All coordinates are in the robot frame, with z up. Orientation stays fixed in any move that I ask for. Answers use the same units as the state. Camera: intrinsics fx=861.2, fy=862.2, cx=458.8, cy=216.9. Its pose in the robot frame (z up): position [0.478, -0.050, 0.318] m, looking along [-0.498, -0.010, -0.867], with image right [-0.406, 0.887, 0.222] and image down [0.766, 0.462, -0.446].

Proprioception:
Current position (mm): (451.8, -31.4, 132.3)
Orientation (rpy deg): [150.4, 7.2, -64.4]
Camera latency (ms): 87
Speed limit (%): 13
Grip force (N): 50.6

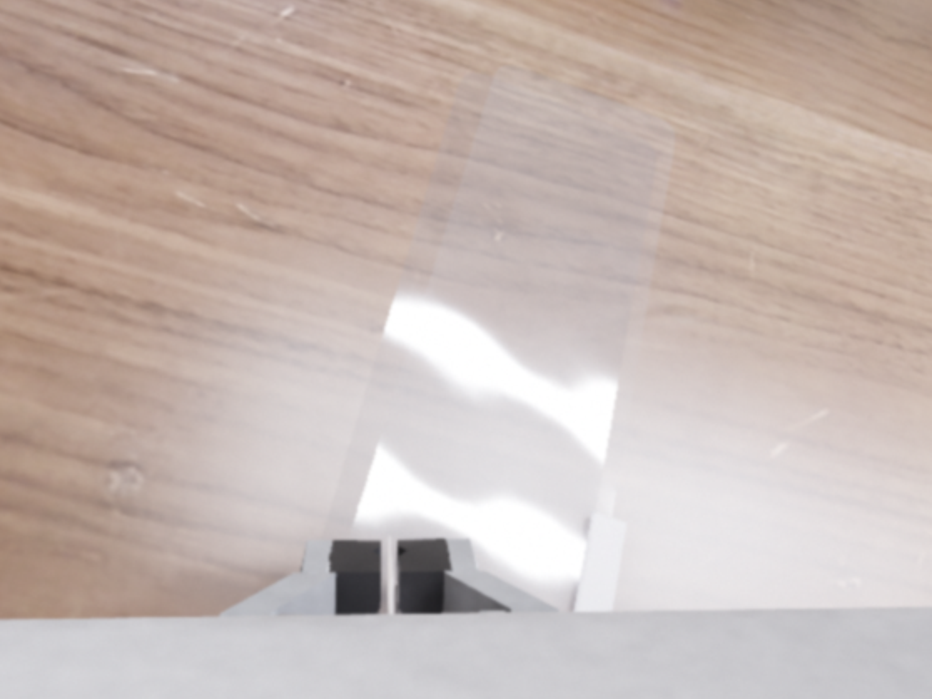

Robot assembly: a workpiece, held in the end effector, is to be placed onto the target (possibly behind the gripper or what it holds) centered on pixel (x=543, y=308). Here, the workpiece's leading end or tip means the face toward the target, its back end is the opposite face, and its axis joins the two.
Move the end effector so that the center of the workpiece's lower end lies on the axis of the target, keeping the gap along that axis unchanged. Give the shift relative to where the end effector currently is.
(-25.6, 5.6, 0.0)
